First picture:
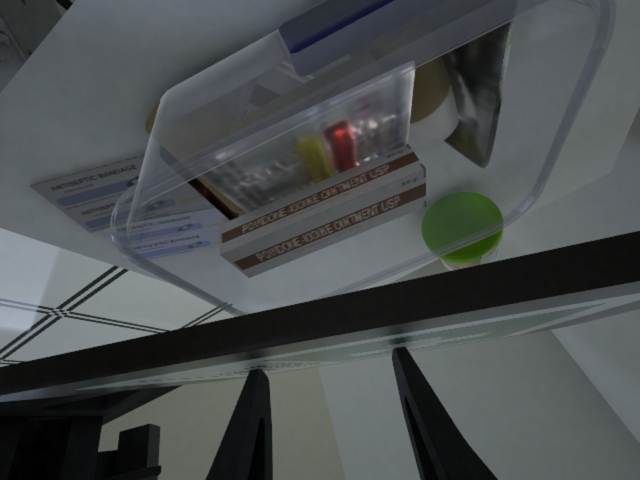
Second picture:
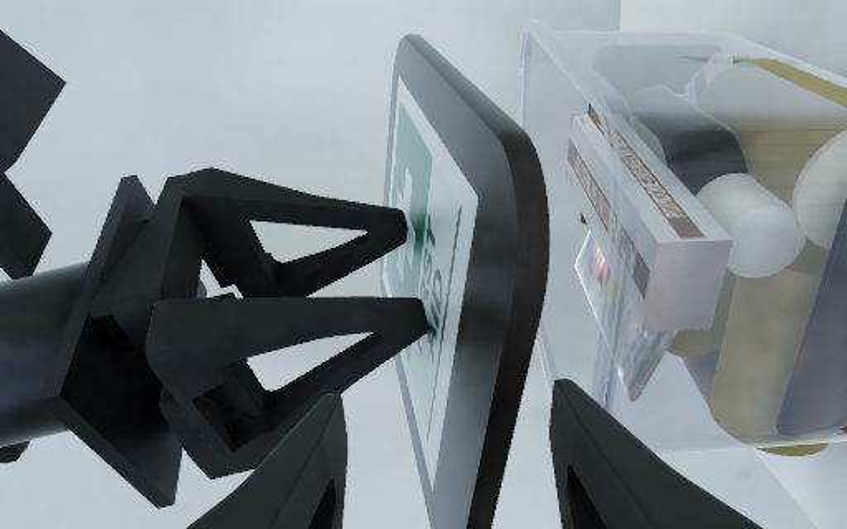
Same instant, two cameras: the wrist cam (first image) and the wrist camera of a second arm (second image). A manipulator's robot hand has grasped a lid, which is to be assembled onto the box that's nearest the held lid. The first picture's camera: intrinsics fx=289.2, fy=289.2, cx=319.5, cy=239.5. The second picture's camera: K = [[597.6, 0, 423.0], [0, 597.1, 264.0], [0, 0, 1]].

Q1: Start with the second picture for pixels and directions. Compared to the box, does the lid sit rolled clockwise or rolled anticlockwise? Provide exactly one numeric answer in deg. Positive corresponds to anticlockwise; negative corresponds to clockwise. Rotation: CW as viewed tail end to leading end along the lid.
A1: +1
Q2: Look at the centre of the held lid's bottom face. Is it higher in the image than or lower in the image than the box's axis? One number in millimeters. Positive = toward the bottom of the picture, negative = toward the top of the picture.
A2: +14
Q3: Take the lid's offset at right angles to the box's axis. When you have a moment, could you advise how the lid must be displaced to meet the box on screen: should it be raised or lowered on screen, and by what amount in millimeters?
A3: Raised, 14 mm
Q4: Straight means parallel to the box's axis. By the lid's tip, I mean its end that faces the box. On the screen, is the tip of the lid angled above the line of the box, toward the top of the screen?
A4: No
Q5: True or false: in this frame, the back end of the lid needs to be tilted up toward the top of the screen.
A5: False
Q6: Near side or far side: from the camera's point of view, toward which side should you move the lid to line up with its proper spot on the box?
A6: Far side
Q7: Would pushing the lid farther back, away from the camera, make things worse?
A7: No
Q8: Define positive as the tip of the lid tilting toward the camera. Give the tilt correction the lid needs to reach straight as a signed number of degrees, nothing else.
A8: 14
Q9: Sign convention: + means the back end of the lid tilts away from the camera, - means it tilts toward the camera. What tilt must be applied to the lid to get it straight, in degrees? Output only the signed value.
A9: +14
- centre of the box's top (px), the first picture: x=367, y=224
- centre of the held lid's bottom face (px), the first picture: x=337, y=340
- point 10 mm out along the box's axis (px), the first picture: x=375, y=241
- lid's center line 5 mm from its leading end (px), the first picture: x=339, y=354
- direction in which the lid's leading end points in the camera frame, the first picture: [-0.13, -0.90, 0.43]
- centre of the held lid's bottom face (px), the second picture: x=432, y=255
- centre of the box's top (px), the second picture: x=543, y=214
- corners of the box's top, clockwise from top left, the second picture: x=520, y=10, x=627, y=125, x=577, y=516, x=512, y=246
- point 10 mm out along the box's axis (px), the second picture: x=518, y=215
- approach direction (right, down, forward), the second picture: [1.00, -0.03, -0.03]
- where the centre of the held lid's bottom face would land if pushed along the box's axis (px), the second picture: x=555, y=251
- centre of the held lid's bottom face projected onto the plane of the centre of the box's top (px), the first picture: x=309, y=248
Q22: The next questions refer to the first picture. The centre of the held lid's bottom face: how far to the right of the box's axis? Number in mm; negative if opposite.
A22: -29
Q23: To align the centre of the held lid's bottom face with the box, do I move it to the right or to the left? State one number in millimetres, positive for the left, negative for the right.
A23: -29
